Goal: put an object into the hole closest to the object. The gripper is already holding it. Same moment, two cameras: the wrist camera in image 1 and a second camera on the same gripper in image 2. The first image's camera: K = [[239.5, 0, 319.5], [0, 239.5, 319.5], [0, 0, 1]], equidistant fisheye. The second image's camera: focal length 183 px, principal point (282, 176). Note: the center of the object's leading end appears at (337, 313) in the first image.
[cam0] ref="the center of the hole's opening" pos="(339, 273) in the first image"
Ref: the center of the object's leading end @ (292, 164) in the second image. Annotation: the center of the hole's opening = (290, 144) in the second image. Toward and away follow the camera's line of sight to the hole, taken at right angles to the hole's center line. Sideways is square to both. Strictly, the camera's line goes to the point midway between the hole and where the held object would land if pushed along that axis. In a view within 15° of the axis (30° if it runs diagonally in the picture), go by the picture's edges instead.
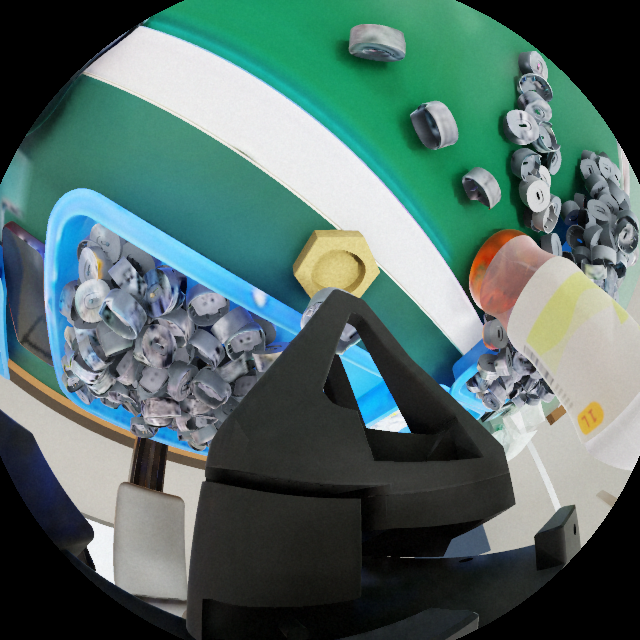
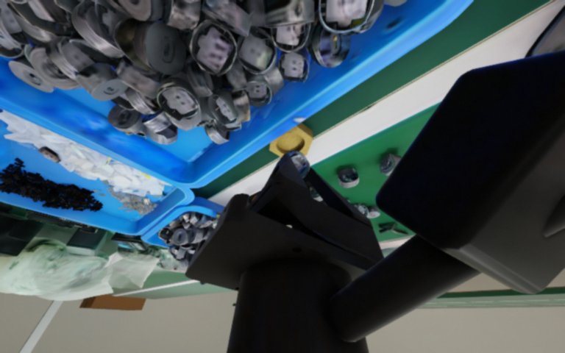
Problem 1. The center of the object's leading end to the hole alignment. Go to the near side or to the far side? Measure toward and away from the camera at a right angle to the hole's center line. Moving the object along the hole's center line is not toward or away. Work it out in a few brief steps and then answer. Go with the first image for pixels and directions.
The first image: leading end at (337, 313), hole at (339, 273)
The second image: leading end at (292, 164), hole at (290, 144)
Let g be the gap along the axis, d the offset away from the first image's camera, and s the offset to the right in the first image
s ≈ -8.4 mm
In the first image it looks 16.5 mm out along the axis: 0.53 g + 0.85 d + 0.05 s = 16.5
In the second image it looks 2.5 mm across the axis (right is positive): -0.98 d + 0.19 s = 2.5
Solving: g = 38.6 mm, d = -4.2 mm
Answer: far side
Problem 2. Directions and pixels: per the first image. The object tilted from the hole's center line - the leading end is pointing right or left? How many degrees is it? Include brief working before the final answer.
Leading end at (337, 313)
10 mm back along its center line: (333, 326)
If it were straight, that would be at (342, 328)
The difference has a component of 7.5 px left
At about 2.33 px/mm, that's 7.5 / 2.33 = 3.2 mm
Its back end leans asin(3.2 / 10) = 19° that way, so its leading end points right
Answer: right, 19°
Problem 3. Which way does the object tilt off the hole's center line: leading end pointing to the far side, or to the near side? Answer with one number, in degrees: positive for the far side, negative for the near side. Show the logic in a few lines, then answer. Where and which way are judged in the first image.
Leading end at (337, 313)
10 mm back along its center line: (333, 326)
If it were straight, that would be at (342, 328)
The difference has a component of 4.0 px to the near side
At about 1.69 px/mm, that's 4.0 / 1.69 = 2.4 mm
Its back end leans asin(2.4 / 10) = 14° that way, so its leading end points to the far side
Answer: 14
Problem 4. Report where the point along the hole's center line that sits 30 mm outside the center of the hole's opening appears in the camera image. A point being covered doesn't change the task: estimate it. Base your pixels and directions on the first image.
(352, 303)
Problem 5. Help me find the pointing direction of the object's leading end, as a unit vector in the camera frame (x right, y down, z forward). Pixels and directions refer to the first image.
[0.24, -0.54, 0.81]
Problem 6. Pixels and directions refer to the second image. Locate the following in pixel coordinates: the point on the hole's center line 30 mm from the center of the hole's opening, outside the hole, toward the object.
(290, 164)
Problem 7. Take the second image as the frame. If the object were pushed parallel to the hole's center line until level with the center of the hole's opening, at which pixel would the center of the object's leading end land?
(292, 138)
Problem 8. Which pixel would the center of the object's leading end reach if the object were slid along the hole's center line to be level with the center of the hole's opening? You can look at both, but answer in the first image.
(323, 273)
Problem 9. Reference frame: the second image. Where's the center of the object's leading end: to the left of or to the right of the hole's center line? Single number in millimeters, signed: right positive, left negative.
2.5
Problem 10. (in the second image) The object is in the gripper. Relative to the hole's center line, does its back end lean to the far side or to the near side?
near side
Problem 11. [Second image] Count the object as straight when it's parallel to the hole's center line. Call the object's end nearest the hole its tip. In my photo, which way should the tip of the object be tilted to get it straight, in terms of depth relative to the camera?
Toward the camera
